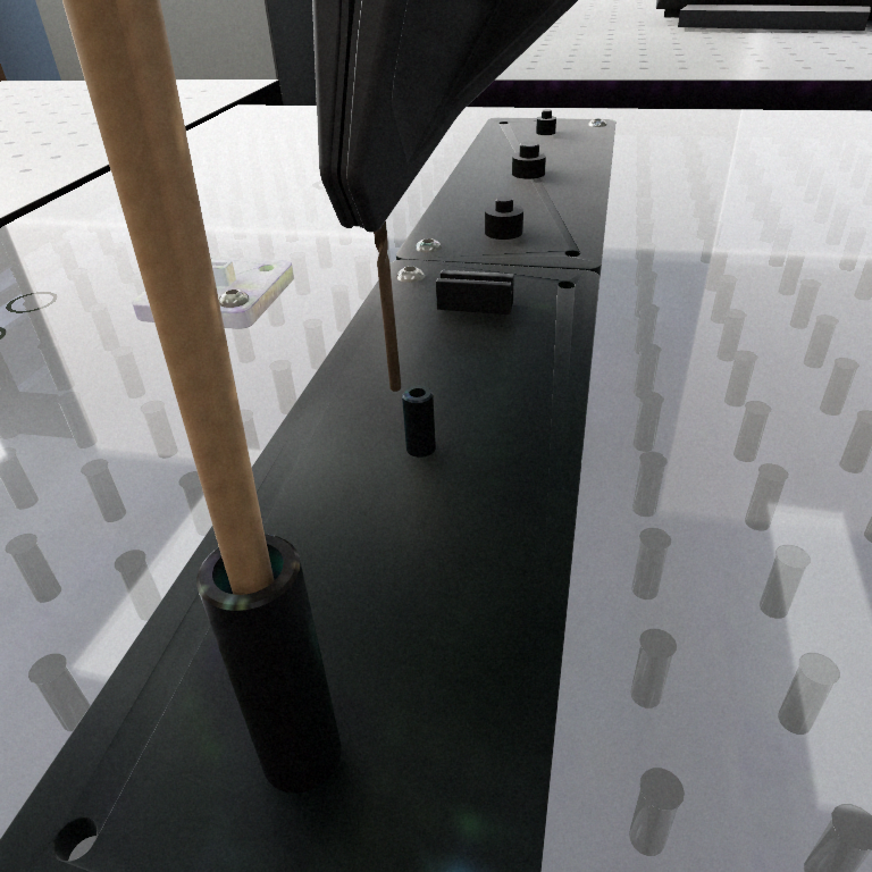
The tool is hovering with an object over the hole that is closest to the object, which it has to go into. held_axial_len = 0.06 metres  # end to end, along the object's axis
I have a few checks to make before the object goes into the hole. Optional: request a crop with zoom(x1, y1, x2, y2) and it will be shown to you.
zoom(270, 260, 500, 490)
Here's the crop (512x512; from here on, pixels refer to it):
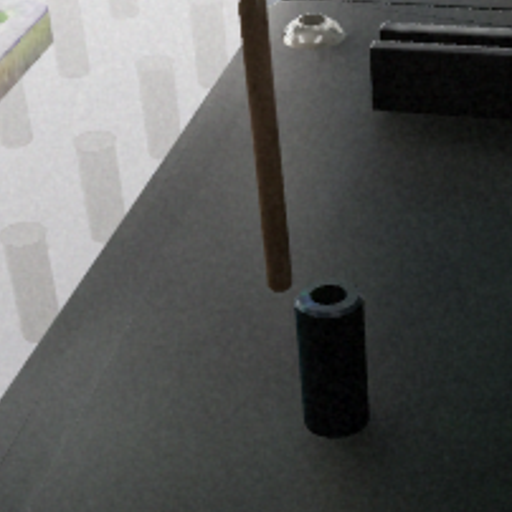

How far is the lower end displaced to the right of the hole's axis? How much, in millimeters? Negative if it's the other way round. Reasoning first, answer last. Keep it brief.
Lower end at (280, 285), hole at (328, 294)
Gap along the axis ≈ 2.5 mm
Pushed straight in, it lands at (282, 308)
Its miss has a component of 47.1 px to the left
Scale that way ≈ 10.84 px/mm
Offset = 47.1 / 10.84 = 4.3 mm
=> -4.3

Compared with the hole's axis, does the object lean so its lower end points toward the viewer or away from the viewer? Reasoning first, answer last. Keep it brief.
Lower end at (280, 285)
20 mm back along its center line: (261, 98)
If it were straight, that would be at (262, 84)
The difference has a component of 12.8 px toward the viewer
At about 5.32 px/mm, that's 12.8 / 5.32 = 2.4 mm
Its top leans asin(2.4 / 20) = 7° that way, so its lower end points away from the viewer
=> away

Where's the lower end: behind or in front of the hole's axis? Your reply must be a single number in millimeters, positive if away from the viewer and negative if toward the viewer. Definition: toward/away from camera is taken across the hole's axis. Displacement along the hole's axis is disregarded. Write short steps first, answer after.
Lower end at (280, 285), hole at (328, 294)
Gap along the axis ≈ 2.5 mm
Pushed straight in, it lands at (282, 308)
Its miss has a component of 10.1 px toward the viewer
Scale that way ≈ 5.94 px/mm
Offset = 10.1 / 5.94 = 1.7 mm
=> -1.7

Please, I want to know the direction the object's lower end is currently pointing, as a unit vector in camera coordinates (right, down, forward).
[0.04, 0.72, 0.69]
